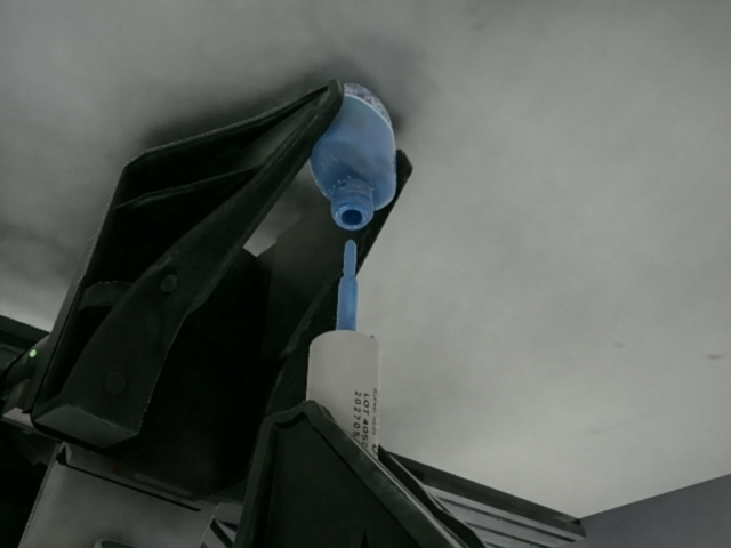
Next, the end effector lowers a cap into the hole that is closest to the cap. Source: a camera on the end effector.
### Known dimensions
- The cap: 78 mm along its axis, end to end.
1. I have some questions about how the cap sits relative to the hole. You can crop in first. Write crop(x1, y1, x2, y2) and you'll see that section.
crop(260, 150, 440, 330)
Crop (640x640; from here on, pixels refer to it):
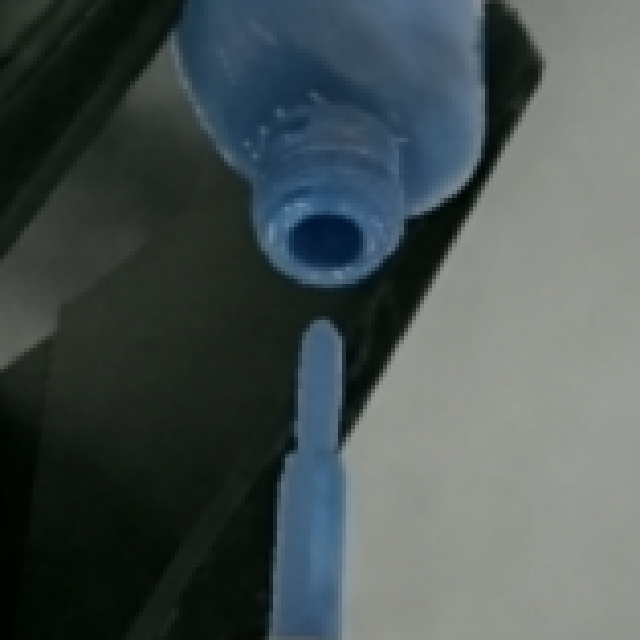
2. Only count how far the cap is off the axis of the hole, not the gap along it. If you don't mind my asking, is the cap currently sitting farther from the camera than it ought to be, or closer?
closer
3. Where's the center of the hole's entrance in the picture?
(326, 241)
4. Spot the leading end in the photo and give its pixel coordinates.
(322, 325)
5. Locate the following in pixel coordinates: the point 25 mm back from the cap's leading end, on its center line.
(308, 594)
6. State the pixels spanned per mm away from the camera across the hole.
8.6
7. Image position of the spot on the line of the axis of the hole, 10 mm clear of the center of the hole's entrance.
(324, 329)
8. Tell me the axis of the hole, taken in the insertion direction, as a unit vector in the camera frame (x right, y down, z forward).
[0.00, -0.77, 0.64]
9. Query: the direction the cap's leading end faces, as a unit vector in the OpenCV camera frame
[0.02, -0.77, 0.63]
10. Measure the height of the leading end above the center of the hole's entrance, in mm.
16.1 mm
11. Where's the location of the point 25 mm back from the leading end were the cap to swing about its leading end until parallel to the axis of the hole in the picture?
(316, 592)
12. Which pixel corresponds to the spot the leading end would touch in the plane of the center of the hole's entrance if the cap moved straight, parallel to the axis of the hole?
(326, 179)
